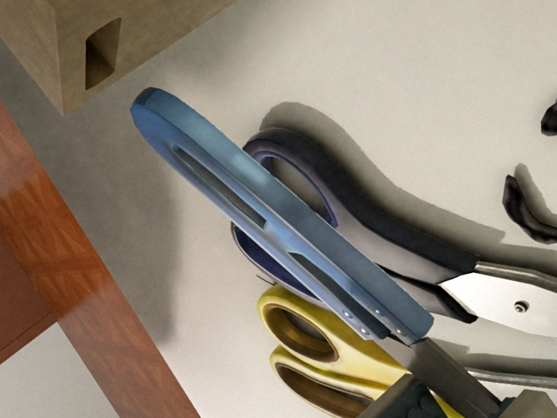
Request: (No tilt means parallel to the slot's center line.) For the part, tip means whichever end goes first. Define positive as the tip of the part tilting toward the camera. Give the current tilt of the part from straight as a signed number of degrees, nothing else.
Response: 2
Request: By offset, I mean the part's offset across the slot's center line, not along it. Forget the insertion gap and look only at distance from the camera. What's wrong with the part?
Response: Too far from the camera.
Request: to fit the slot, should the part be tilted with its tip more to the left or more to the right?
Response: right
